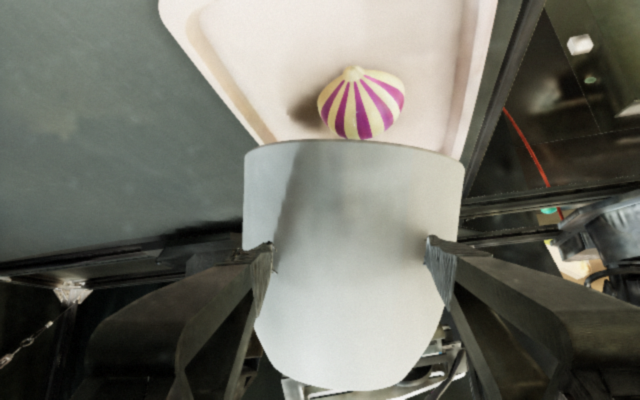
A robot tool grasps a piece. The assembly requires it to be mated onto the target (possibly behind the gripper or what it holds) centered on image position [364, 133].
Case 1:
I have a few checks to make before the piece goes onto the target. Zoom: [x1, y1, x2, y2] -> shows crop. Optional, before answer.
[180, 20, 490, 330]
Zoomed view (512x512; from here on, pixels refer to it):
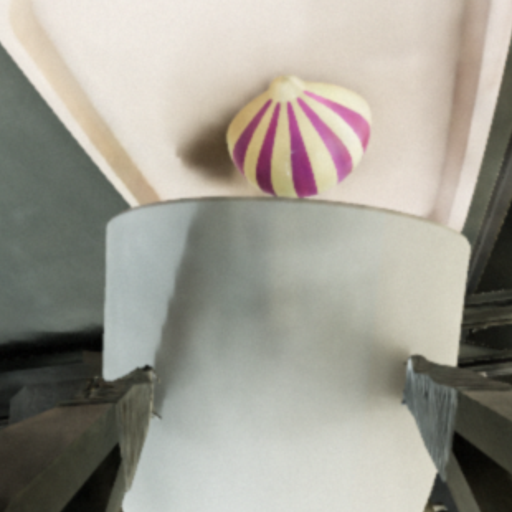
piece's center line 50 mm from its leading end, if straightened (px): (297, 378)
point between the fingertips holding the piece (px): (278, 375)
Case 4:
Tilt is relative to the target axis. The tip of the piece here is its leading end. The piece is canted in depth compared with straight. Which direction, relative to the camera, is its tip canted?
Toward the camera
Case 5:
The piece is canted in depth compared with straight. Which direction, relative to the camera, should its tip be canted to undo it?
Away from the camera
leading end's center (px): (283, 243)
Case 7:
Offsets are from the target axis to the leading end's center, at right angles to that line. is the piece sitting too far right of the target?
no
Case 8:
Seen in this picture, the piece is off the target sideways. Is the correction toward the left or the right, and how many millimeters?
Toward the right, 10.4 mm
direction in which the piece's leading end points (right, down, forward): [0.08, -0.99, 0.12]
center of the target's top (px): (305, 187)
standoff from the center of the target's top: 23.1 mm
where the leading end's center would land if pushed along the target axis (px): (277, 189)
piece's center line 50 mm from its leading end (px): (273, 382)
